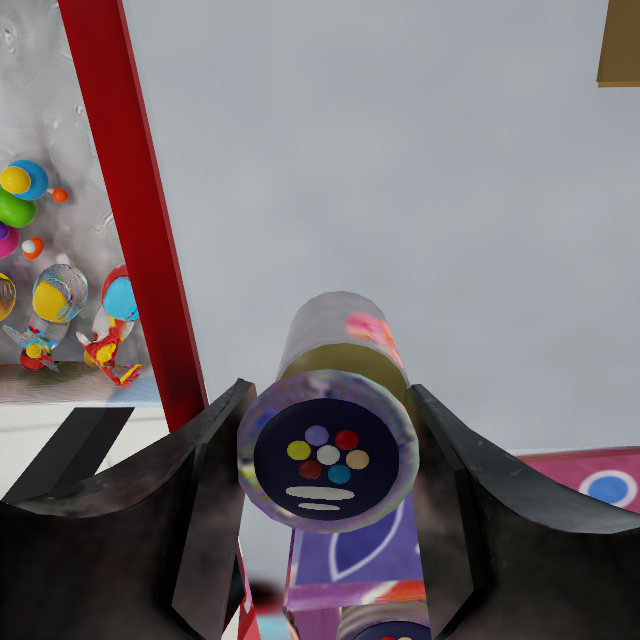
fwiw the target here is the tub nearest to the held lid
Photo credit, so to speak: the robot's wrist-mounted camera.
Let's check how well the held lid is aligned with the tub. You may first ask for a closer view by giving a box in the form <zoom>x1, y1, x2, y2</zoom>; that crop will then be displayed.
<zoom>190, 330, 460, 600</zoom>
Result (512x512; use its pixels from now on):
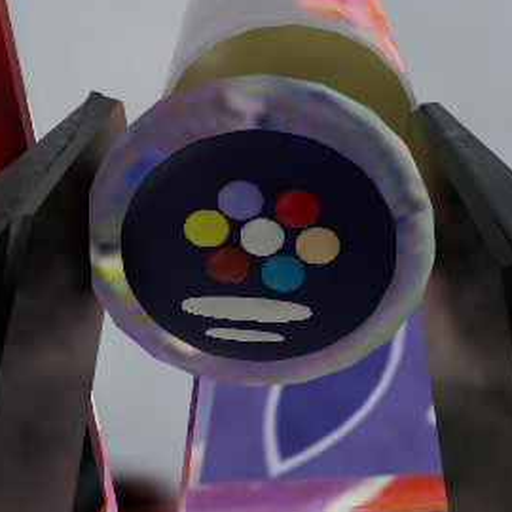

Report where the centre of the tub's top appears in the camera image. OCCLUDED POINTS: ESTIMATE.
[287, 136]

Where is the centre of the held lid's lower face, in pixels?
[258, 227]

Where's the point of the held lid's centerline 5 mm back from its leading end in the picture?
[258, 249]

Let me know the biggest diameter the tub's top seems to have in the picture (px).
169

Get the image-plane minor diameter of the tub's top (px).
140

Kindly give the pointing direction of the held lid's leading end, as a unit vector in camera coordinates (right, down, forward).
[0.02, -0.36, 0.93]

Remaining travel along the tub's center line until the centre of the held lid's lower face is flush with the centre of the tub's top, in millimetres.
25 mm

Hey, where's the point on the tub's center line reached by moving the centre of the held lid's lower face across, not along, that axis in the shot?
[291, 238]

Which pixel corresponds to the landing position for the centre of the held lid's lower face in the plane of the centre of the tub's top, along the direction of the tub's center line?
[259, 126]

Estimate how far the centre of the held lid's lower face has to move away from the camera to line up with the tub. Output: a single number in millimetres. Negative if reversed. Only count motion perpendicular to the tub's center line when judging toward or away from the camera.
+2

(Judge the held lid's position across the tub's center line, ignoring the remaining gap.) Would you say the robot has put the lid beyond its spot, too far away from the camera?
No

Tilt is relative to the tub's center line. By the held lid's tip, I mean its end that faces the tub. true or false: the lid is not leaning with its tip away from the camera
false

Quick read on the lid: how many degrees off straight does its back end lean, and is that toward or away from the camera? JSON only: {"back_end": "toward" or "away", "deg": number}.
{"back_end": "toward", "deg": 4}

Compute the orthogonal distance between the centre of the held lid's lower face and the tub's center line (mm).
5
